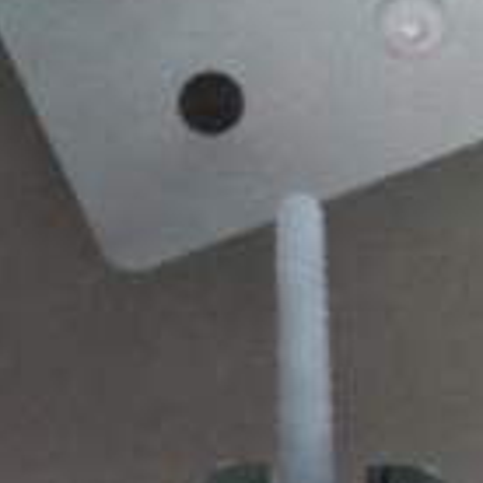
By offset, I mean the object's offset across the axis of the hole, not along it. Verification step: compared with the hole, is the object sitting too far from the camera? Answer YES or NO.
NO

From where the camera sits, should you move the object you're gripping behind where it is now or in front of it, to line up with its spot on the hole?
Behind

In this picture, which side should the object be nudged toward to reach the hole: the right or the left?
It should be nudged toward the left.

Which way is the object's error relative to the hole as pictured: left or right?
Right

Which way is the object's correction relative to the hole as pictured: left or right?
Left

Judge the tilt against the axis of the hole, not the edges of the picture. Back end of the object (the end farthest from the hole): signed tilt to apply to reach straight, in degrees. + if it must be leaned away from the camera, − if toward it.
-13°
